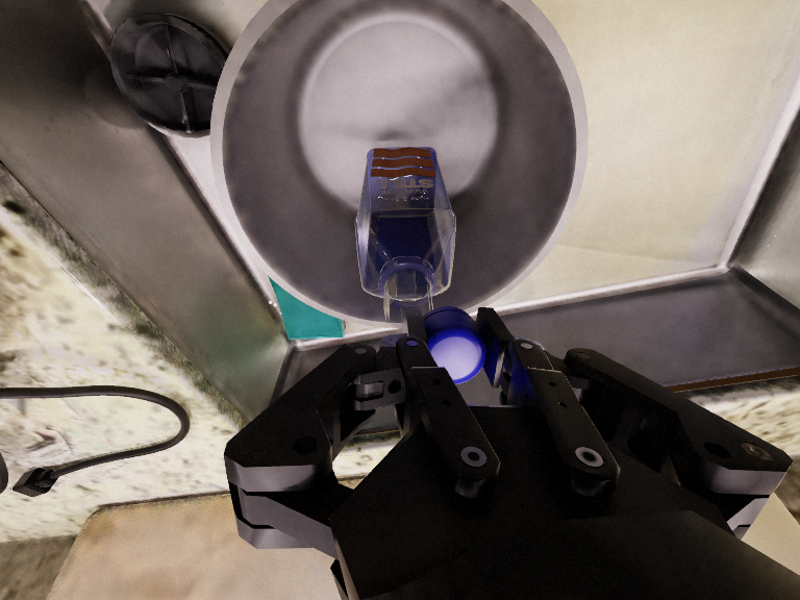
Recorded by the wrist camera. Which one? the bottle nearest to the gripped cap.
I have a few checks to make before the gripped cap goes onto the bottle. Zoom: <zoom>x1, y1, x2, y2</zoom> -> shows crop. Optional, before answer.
<zoom>360, 240, 540, 420</zoom>
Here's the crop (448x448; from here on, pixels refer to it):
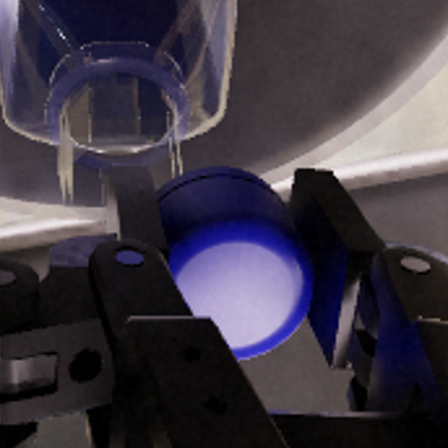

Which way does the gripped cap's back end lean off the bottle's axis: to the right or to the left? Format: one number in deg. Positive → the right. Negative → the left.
3

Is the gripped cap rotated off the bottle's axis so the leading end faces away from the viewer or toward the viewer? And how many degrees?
Away, 18°

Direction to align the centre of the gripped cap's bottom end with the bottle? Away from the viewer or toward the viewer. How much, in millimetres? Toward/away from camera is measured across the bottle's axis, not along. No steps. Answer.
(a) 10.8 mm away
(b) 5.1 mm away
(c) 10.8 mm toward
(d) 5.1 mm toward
c

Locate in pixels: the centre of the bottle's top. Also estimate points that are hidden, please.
[121, 182]

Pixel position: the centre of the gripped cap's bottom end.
[213, 238]

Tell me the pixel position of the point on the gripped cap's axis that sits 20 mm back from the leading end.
[230, 289]

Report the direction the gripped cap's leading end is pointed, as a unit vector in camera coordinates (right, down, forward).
[-0.03, -0.37, 0.93]

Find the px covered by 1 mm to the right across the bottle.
4.9

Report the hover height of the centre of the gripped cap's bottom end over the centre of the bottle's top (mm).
7.8 mm

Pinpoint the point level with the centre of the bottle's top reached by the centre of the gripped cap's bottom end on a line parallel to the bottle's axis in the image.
[208, 211]

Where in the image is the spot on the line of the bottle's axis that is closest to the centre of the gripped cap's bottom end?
[122, 208]
